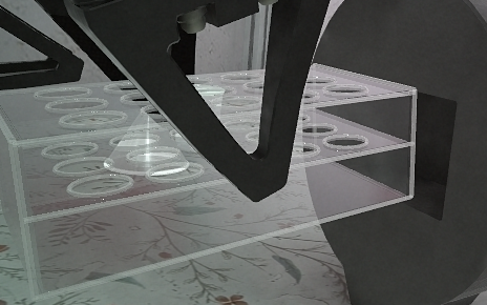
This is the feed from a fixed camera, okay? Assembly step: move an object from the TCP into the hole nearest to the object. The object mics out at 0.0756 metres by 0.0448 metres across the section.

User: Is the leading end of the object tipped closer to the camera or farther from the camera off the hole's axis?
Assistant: Closer
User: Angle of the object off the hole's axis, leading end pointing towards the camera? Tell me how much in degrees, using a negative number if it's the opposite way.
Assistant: 2
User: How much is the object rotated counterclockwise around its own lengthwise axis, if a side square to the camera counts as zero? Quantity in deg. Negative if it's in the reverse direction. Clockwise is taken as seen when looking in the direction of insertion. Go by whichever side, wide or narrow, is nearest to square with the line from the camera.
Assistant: -17
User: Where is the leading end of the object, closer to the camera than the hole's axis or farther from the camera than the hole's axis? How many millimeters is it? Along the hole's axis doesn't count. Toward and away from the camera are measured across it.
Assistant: Farther, 12.1 mm
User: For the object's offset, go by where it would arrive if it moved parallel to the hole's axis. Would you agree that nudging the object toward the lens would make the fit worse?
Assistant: No
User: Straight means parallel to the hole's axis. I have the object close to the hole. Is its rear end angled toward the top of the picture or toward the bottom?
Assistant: Bottom
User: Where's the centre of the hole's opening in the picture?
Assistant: (386, 139)
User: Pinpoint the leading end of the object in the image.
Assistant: (360, 125)
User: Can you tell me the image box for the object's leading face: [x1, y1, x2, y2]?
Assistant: [314, 62, 418, 199]
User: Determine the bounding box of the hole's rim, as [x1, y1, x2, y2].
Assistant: [331, 72, 457, 221]
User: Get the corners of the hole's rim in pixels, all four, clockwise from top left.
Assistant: (340, 72), (457, 101), (441, 221), (331, 169)
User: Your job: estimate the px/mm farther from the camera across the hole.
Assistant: 1.5
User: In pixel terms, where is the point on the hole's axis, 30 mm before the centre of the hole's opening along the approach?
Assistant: (326, 143)
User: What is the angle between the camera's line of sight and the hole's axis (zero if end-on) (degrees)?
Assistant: 52 degrees
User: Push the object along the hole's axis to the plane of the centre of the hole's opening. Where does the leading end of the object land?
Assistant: (368, 124)
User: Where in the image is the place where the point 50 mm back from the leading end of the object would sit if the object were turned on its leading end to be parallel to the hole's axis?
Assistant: (253, 128)
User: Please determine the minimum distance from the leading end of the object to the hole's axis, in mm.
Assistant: 13.9 mm
